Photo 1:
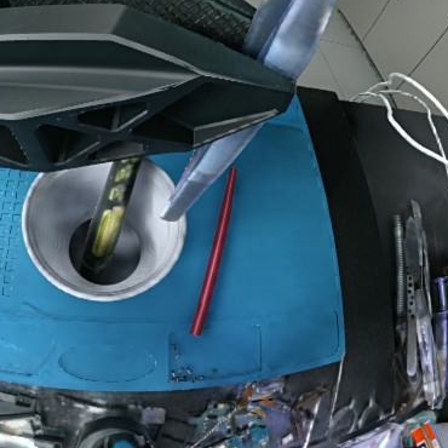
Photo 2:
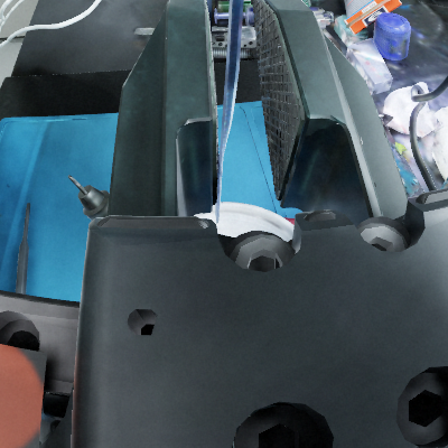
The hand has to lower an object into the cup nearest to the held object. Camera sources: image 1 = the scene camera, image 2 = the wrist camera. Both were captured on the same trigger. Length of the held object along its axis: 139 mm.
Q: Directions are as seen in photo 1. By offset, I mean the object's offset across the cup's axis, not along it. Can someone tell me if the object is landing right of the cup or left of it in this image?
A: It's landing right of it.
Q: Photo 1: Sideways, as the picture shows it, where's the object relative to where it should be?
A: Too far right
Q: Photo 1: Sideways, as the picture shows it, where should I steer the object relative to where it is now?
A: Further left
